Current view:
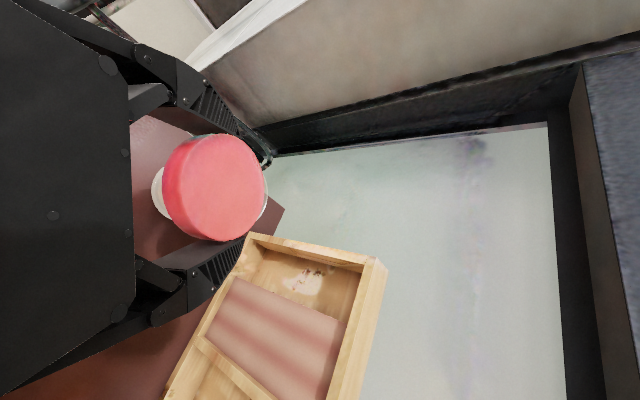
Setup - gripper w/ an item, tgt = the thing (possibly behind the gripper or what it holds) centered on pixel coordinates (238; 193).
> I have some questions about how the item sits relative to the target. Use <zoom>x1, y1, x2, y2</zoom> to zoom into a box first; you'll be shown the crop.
<zoom>0, 60, 320, 380</zoom>
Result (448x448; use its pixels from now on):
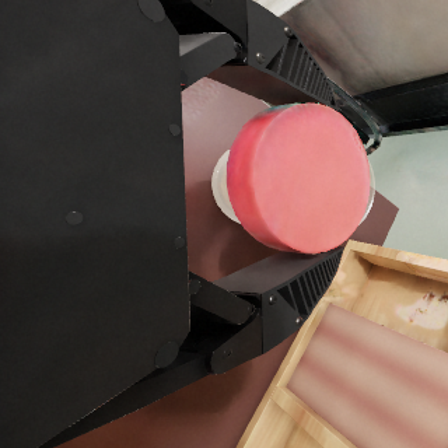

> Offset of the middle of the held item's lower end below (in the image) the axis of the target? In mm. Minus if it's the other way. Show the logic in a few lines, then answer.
Leading end at (300, 179), target at (334, 186)
Gap along the axis ≈ 20.5 mm
Pushed straight on, it lands at (281, 178)
Its miss has a component of 6.4 px toward the top of the picture
Scale that way ≈ 1.71 px/mm
Offset = 6.4 / 1.71 = 3.7 mm
Final answer: -3.7

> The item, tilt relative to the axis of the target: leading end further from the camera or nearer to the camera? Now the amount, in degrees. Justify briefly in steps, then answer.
If it were straight, the item would be seen about 27° from end-on
It's seen about 41° from end-on
Its back end leans 41 - 27 = 14° further from the camera, so its leading end points nearer to the camera
Final answer: 14° nearer

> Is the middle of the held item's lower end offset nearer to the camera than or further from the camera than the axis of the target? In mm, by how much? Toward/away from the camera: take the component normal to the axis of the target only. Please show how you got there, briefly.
Leading end at (300, 179), target at (334, 186)
Gap along the axis ≈ 20.5 mm
Pushed straight on, it lands at (281, 178)
Its miss has a component of 52.5 px nearer to the camera
Scale that way ≈ 1.64 px/mm
Offset = 52.5 / 1.64 = 32.0 mm
Final answer: 32.0 mm nearer

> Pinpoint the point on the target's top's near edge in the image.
(281, 185)

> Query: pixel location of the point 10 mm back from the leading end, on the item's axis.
(315, 178)

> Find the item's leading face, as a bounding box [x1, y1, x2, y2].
[226, 105, 350, 251]

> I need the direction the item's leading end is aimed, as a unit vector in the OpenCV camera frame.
[-0.91, -0.02, 0.41]

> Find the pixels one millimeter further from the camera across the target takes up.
1.4

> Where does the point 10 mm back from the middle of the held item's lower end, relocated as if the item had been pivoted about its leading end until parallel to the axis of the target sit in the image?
(311, 179)
